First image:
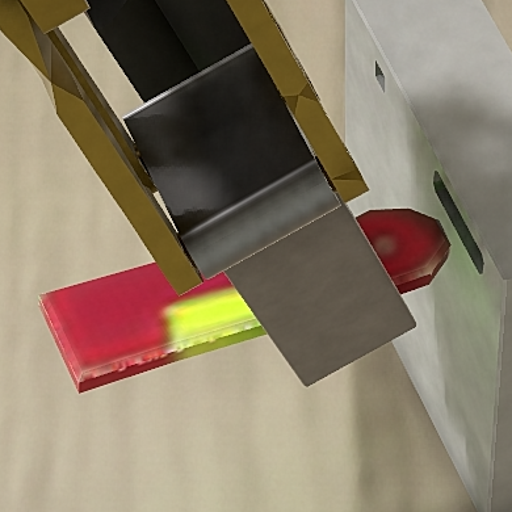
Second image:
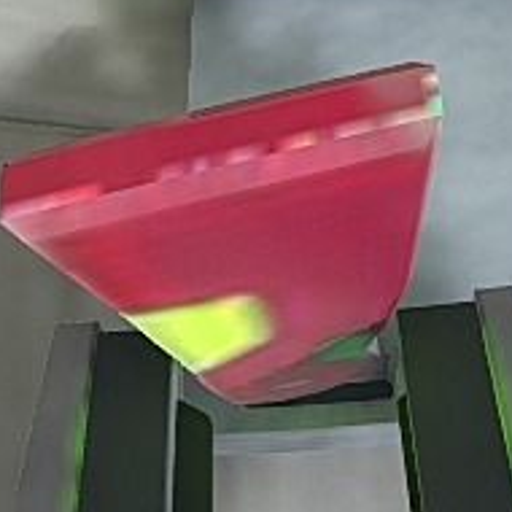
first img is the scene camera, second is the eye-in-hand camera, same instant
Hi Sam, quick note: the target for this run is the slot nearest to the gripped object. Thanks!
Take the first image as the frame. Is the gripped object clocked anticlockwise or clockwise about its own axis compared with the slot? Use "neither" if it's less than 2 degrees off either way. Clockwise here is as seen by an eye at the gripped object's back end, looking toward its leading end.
anticlockwise
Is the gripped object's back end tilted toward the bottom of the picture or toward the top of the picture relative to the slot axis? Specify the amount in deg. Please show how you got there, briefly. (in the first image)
Leading end at [445, 235]
50 mm back along its center line: [176, 311]
If it were straight, that would be at [176, 320]
The difference has a component of 8.9 px toward the top of the picture
At about 5.83 px/mm, that's 8.9 / 5.83 = 1.5 mm
Its back end leans asin(1.5 / 50) = 2° that way, so its leading end points toward the bottom of the picture
So: up, 2 degrees
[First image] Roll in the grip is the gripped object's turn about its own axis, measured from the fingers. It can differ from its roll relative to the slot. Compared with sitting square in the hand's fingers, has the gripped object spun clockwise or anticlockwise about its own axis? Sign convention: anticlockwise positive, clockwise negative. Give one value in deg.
10
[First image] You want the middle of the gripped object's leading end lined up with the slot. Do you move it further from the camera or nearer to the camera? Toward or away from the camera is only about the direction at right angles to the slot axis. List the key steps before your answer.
The first image: leading end at [445, 235], slot at [458, 222]
The second image: leading end at [302, 379], slot at [319, 381]
Let g be the gap along the axis, d the offset away from the first image's camera, and s the offset downward in the first image
s ≈ 1.5 mm
In the first image it looks 2.8 mm out along the axis: 0.96 g + 0.26 d = 2.8
In the second image it looks -2.1 mm across the axis (right is positive): 0.7 d - 0.72 s = -2.1
Solving: g = 3.3 mm, d = -1.5 mm
So: further
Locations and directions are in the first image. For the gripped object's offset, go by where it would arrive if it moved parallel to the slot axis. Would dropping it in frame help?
No
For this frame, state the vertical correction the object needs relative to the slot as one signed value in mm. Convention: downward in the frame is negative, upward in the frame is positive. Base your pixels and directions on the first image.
+1.5 mm
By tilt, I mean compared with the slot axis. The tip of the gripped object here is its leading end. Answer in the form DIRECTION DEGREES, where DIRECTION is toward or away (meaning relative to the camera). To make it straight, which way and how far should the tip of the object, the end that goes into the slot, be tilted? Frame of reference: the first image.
toward 3
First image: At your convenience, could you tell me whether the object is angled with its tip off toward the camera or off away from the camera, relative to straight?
Away
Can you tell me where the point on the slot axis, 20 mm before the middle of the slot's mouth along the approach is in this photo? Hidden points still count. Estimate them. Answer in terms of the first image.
[352, 255]
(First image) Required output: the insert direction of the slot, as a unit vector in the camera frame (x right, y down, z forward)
[0.94, -0.30, 0.19]
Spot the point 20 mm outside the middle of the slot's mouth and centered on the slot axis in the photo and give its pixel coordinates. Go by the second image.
[311, 344]
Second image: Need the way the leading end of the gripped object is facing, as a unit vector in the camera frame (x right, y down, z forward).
[-0.02, 0.39, 0.92]
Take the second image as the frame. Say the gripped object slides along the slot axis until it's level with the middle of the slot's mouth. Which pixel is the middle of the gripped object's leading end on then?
[304, 384]
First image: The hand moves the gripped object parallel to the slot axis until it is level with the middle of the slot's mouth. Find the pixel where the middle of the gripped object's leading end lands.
[462, 229]
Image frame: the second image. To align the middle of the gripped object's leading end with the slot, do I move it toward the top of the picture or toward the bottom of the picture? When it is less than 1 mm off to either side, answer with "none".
none
